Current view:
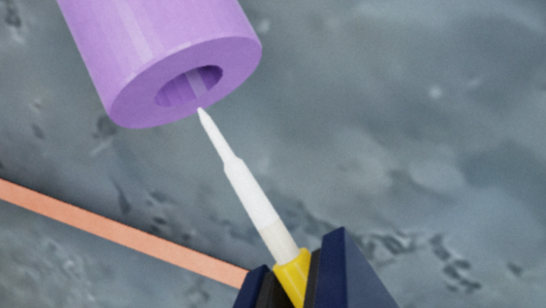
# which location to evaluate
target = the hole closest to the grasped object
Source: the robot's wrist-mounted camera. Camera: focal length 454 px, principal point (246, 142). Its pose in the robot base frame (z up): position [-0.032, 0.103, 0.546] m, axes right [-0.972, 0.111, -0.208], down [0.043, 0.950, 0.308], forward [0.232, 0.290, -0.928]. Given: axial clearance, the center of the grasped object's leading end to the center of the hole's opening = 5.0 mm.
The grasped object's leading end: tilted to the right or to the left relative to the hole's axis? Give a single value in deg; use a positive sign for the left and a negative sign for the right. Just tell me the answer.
+5
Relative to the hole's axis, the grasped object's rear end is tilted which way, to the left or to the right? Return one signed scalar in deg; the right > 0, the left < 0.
+5
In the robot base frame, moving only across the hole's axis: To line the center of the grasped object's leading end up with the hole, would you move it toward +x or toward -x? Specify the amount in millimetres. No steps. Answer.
0 mm
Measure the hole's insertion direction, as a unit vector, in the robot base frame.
[0.45, -0.81, -0.37]
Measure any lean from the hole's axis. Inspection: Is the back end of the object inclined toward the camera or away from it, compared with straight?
The back end is inclined 11° away from the camera.
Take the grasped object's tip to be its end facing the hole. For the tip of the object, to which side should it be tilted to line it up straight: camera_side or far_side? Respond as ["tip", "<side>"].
["tip", "far_side"]
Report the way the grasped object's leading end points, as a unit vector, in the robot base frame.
[0.47, -0.86, -0.18]
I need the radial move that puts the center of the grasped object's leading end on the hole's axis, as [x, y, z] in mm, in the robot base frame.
[0.5, 1.5, -2.7]
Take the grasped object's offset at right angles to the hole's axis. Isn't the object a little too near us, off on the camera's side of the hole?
Yes
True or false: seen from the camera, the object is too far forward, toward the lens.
True
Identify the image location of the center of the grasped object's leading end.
(198, 108)
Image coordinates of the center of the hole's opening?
(189, 87)
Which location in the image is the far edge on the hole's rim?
(195, 98)
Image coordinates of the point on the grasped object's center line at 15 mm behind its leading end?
(250, 194)
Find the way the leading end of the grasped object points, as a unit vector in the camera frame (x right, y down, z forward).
[-0.52, -0.86, 0.03]
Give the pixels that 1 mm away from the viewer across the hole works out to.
2.4
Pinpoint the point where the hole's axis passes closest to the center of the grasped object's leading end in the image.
(202, 113)
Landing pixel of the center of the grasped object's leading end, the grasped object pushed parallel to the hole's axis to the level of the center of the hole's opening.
(185, 80)
